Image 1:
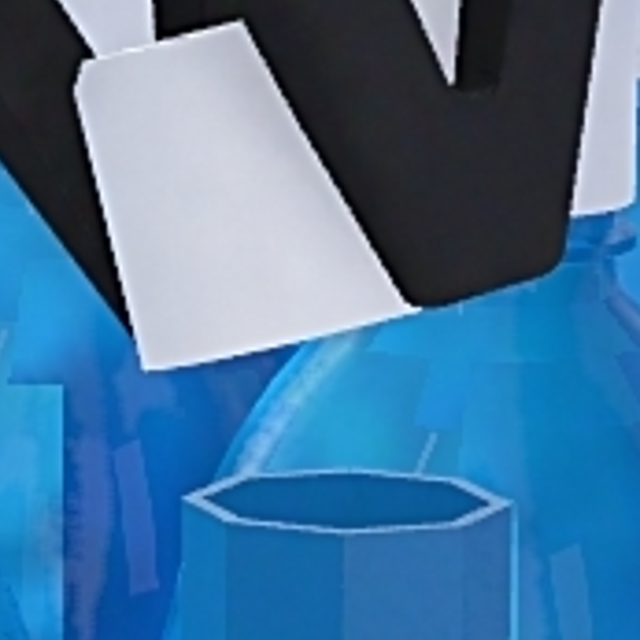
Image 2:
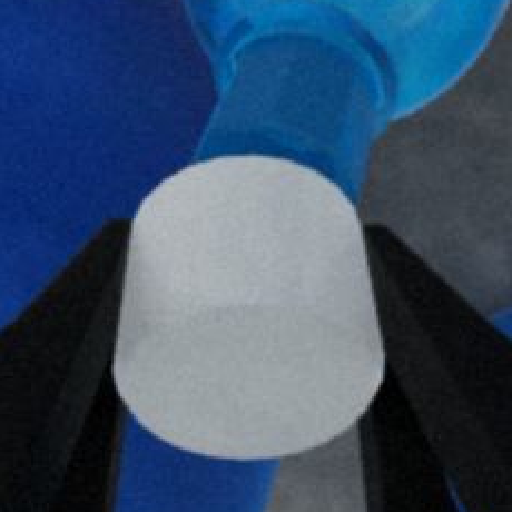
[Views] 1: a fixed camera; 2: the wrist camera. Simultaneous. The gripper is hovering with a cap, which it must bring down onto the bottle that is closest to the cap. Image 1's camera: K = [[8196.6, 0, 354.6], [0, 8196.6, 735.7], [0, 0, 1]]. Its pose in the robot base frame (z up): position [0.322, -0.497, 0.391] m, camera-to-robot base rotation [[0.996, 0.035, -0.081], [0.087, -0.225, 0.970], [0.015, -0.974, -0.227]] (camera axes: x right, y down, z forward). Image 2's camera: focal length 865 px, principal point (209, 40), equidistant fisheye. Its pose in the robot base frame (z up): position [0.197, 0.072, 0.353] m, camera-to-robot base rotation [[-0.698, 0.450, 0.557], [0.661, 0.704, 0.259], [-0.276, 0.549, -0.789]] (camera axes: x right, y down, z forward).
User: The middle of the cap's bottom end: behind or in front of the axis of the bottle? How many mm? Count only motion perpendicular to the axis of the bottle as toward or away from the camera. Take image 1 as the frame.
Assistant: In front, 1.4 mm
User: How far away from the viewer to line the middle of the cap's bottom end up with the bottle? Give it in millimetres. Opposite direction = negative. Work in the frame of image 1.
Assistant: 1.4
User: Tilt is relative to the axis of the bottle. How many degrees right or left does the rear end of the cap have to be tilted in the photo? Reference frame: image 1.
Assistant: 15° right.
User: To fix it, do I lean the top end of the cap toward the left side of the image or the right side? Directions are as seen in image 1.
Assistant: Right side
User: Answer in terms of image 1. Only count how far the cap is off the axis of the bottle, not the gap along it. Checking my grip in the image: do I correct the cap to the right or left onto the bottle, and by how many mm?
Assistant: Right, 1.1 mm
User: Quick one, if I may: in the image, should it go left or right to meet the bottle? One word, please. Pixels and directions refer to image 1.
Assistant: right
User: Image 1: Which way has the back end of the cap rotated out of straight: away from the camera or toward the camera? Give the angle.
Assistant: Away from the camera, 7°
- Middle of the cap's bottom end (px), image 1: (335, 321)
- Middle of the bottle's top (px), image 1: (347, 500)
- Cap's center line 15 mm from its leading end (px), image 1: (289, 132)
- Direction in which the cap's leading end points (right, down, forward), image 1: [0.24, 0.97, 0.10]
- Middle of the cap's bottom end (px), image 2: (245, 248)
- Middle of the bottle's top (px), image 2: (271, 185)
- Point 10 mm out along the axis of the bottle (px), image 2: (255, 234)
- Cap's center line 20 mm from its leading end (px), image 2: (248, 363)
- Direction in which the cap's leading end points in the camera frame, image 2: [0.02, -0.48, 0.88]
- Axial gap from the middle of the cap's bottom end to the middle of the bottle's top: 14.3 mm
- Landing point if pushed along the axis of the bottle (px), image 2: (270, 176)
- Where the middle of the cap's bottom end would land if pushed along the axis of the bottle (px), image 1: (333, 503)
